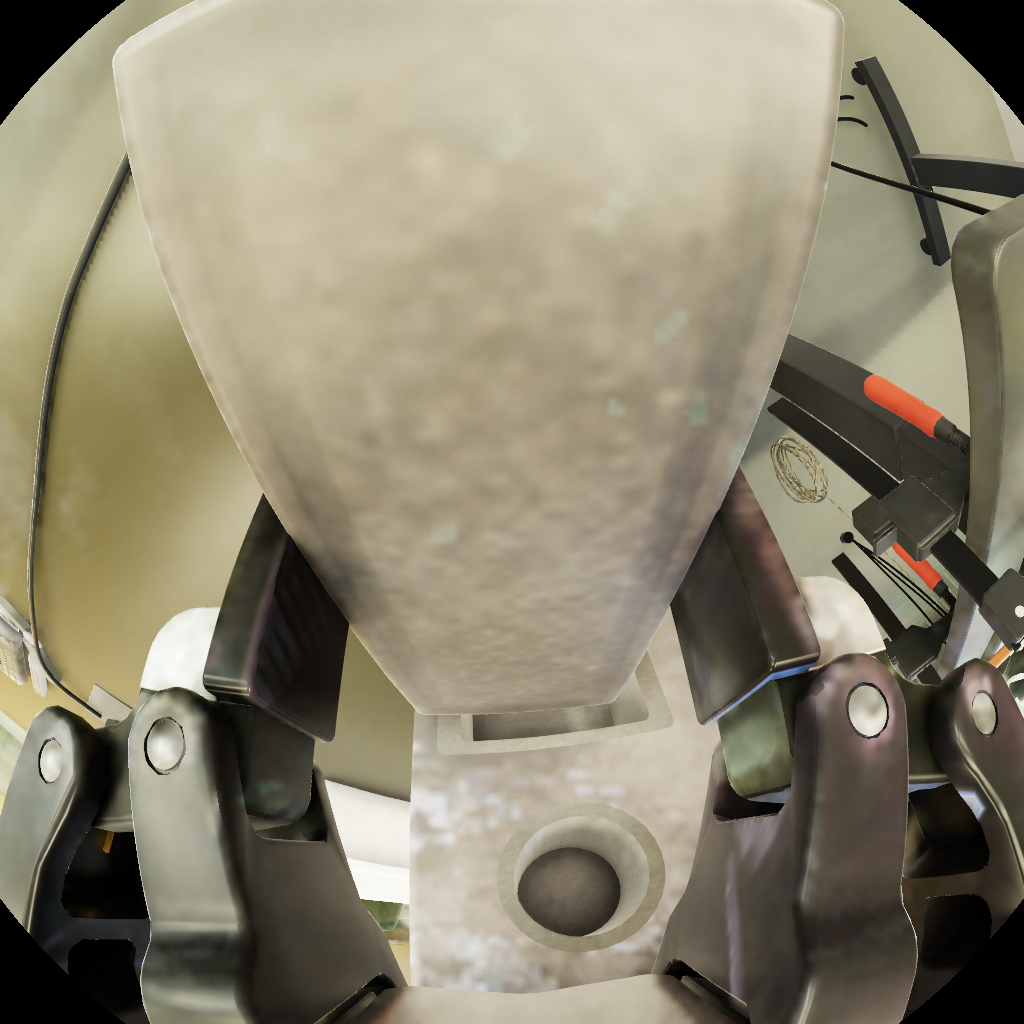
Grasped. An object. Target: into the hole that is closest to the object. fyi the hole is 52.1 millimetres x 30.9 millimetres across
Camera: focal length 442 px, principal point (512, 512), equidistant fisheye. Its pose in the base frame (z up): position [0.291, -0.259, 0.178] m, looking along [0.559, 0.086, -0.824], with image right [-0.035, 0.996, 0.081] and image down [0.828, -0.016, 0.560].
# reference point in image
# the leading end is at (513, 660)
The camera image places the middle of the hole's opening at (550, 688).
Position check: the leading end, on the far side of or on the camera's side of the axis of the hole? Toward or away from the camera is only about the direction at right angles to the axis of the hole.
Camera's side

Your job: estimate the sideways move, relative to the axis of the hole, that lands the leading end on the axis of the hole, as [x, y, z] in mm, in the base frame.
[-0.7, 10.3, -0.3]

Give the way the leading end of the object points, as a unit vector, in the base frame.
[0.96, 0.08, -0.25]

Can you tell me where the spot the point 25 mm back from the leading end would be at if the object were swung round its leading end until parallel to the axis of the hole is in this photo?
(509, 594)

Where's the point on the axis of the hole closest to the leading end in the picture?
(552, 656)

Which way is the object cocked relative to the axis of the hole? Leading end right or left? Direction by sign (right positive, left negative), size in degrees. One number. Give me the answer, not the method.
-1

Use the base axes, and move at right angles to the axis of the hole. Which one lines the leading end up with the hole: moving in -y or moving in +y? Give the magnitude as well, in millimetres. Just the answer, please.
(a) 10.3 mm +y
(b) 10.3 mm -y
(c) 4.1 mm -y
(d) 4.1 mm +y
a

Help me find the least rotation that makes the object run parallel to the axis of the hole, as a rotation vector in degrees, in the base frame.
[1, -15, -1]

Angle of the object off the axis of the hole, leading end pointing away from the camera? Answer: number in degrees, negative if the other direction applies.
15

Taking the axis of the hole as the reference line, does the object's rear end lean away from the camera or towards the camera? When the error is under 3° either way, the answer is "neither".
Towards

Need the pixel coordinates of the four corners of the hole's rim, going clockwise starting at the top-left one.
(459, 654), (623, 637), (650, 719), (461, 742)

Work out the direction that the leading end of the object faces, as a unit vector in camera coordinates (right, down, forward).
[0.03, 0.65, 0.76]

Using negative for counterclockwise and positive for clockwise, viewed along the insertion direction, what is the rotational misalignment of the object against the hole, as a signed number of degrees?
+2°

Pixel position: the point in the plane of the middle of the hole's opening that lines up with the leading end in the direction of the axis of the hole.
(514, 692)

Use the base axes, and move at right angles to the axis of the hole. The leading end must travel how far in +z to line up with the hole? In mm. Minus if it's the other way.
-0.3
